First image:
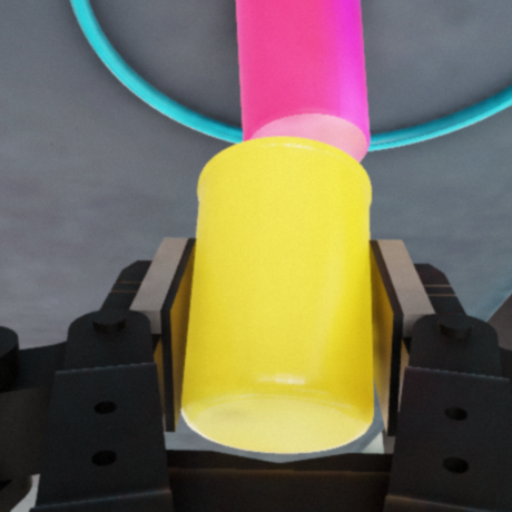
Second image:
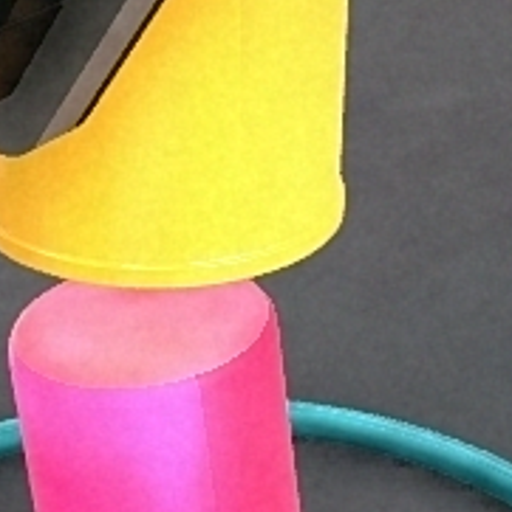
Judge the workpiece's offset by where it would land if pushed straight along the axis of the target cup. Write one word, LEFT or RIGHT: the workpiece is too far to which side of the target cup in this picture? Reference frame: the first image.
LEFT
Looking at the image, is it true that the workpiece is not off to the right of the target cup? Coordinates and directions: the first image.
Yes
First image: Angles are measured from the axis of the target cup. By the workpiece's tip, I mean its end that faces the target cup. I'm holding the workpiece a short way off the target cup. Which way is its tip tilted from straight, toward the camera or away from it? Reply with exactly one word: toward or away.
away
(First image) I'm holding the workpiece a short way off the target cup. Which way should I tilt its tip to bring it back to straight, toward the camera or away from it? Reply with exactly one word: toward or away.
toward
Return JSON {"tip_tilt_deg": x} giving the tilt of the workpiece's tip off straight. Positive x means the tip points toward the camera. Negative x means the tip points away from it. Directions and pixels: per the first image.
{"tip_tilt_deg": -5}
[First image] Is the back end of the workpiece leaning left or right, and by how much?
Left, 3°
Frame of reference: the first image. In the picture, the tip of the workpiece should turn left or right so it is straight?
left
